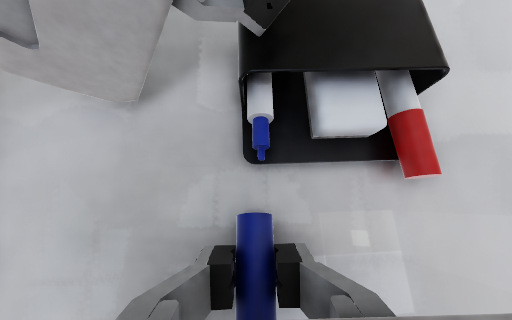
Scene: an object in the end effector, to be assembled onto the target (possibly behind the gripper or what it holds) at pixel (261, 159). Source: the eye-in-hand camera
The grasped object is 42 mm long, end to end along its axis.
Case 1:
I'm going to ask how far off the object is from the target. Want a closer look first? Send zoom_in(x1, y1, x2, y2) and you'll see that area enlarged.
zoom_in(180, 90, 380, 290)
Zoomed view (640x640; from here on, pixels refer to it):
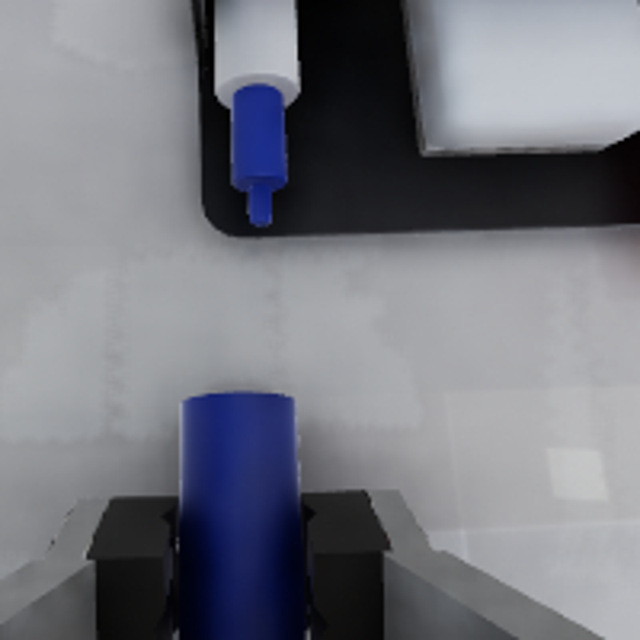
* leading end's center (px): [238, 403]
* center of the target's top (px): [260, 223]
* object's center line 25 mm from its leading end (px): [241, 586]
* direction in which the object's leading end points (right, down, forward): [-0.02, -0.88, 0.47]
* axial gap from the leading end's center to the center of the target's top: 32.8 mm
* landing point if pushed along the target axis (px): [233, 211]

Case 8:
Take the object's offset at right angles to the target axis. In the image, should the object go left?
No

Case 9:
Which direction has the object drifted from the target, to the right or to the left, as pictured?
It has drifted to the left.

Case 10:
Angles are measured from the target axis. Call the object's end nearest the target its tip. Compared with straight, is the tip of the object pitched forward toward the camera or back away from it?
The tip is pitched back away from the camera.

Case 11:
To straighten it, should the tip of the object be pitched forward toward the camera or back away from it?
The tip should be pitched forward toward the camera.

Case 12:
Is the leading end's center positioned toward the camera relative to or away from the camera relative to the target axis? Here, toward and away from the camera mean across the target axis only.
toward
